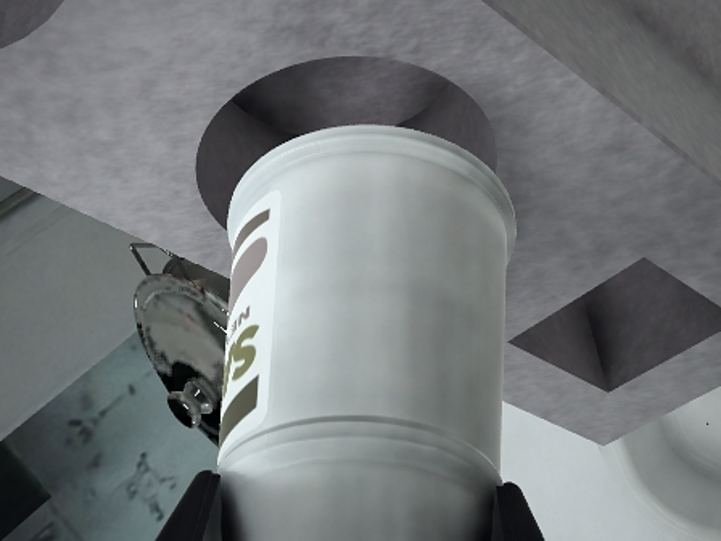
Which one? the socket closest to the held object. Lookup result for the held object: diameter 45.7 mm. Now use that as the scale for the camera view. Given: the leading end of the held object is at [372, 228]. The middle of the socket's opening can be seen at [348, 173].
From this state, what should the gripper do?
Swing the held object's back end 6 degrees right, pivoting on its leading end. Shift the held object 3.1 mm left. Then guide it straight in.
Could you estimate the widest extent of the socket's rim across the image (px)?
302 px
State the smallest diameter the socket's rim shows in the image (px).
210 px
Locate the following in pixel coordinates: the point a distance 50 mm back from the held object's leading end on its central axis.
[360, 522]
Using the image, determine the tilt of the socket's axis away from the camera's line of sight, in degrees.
46 degrees
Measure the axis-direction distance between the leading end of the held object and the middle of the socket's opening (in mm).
12.9 mm
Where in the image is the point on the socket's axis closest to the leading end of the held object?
[353, 231]
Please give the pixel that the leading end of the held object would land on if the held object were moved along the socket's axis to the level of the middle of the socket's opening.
[366, 170]
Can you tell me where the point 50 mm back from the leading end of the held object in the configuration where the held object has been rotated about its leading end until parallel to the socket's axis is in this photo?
[402, 523]
